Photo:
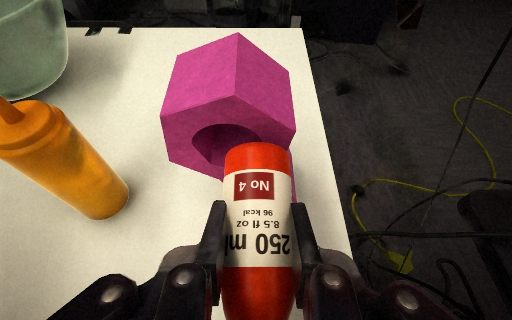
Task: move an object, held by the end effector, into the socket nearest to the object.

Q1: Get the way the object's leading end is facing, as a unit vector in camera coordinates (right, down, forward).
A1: [-0.01, -0.92, 0.40]
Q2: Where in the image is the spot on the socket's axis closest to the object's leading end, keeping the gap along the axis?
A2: (227, 154)
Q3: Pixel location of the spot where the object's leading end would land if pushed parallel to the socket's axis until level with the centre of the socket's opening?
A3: (257, 147)
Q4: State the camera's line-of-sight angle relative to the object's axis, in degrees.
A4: 65.3°
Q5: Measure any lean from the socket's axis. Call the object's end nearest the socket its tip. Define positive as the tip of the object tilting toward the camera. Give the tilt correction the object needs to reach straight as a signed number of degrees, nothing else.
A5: -11.0
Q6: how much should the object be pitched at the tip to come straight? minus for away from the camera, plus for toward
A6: -11.0°
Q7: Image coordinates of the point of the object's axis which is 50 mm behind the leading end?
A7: (258, 258)
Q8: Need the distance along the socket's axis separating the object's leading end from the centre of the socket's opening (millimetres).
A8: 4.2 mm
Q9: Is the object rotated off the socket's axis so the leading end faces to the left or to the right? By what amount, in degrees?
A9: Left, 0.7°
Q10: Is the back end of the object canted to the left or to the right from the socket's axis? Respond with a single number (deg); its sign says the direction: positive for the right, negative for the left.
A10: +0.7
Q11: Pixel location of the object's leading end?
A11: (257, 153)
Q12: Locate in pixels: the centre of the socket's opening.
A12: (227, 147)
